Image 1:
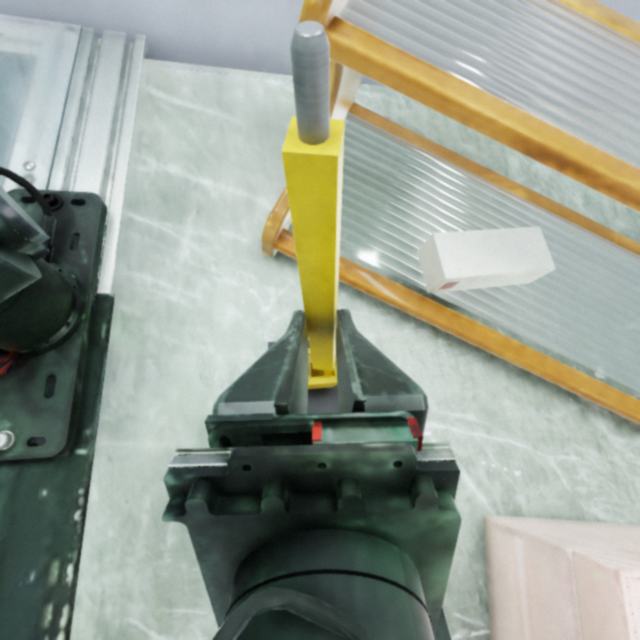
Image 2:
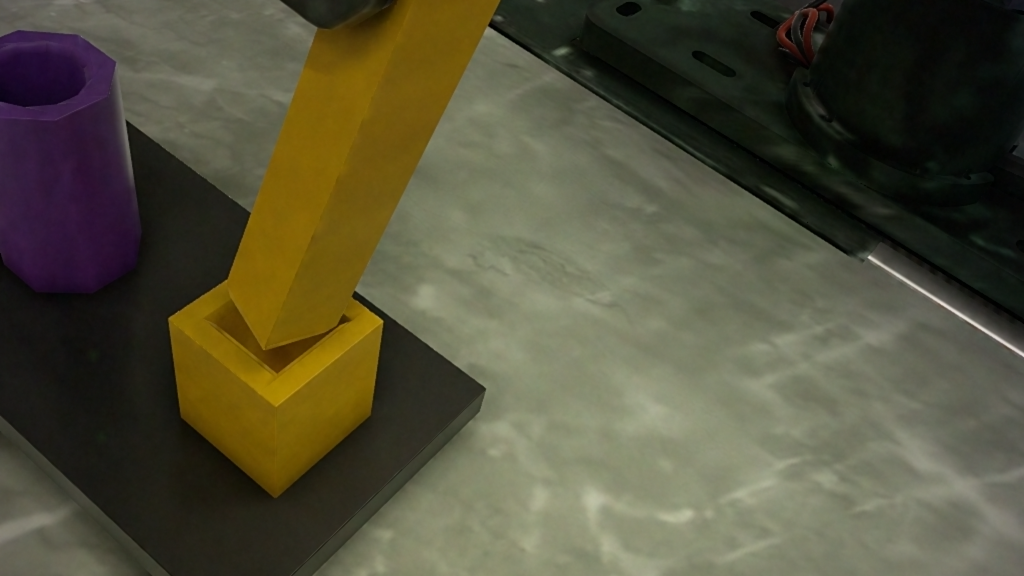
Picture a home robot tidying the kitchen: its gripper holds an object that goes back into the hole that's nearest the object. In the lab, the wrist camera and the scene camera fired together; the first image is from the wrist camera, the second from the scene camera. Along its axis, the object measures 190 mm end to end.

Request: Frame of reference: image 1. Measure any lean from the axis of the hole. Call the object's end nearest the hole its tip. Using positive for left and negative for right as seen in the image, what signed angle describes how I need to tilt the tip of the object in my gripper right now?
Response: 11°

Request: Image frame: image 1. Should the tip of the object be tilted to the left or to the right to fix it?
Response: The tip should be tilted to the left.

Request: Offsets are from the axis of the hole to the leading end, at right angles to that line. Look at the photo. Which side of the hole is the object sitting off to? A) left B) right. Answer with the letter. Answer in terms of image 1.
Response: B

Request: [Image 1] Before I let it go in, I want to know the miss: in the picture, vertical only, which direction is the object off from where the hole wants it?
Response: Up

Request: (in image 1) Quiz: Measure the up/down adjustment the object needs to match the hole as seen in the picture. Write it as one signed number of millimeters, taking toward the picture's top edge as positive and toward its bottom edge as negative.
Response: -1.7 mm

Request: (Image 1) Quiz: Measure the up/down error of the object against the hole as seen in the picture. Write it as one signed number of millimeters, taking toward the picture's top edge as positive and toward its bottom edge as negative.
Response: +1.7 mm

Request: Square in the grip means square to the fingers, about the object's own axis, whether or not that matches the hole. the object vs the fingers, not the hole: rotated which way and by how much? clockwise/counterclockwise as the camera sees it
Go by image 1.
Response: clockwise, 10°

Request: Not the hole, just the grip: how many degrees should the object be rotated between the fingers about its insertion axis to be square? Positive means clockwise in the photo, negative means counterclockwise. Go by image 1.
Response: -10°

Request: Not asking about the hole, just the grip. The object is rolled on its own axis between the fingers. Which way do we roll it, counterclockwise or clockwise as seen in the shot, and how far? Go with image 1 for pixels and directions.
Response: Counterclockwise, 10°

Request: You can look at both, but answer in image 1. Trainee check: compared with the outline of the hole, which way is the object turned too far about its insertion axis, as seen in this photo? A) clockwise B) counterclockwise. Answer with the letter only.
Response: A

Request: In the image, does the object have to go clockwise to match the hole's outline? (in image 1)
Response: No.

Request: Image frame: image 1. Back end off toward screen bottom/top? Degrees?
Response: Toward screen top, 9°

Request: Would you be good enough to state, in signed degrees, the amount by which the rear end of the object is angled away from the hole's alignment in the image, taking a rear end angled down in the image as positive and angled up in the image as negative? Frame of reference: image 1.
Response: -9°
